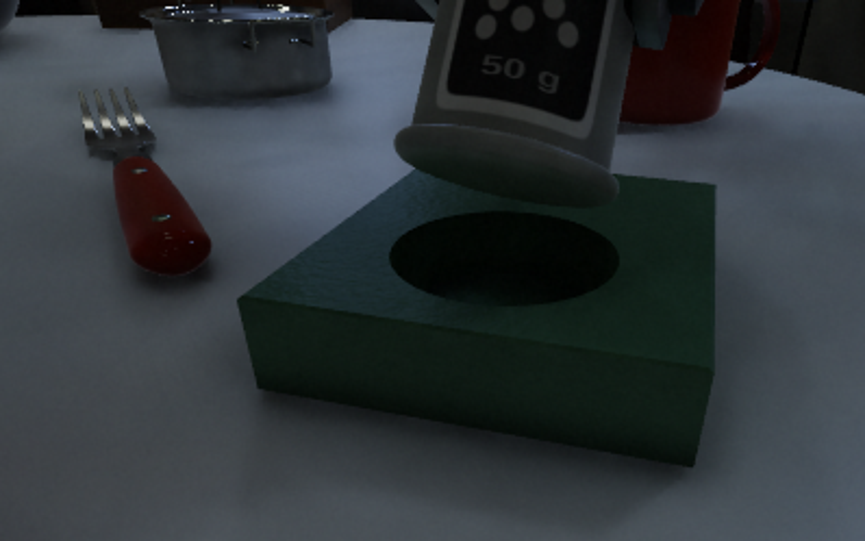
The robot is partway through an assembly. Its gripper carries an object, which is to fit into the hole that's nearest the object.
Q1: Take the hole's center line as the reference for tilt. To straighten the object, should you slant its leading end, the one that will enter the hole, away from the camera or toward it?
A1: away
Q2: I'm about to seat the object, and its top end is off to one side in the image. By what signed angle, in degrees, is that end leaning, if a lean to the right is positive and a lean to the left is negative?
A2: 11.0°
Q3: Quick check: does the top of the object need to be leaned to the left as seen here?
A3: Yes.
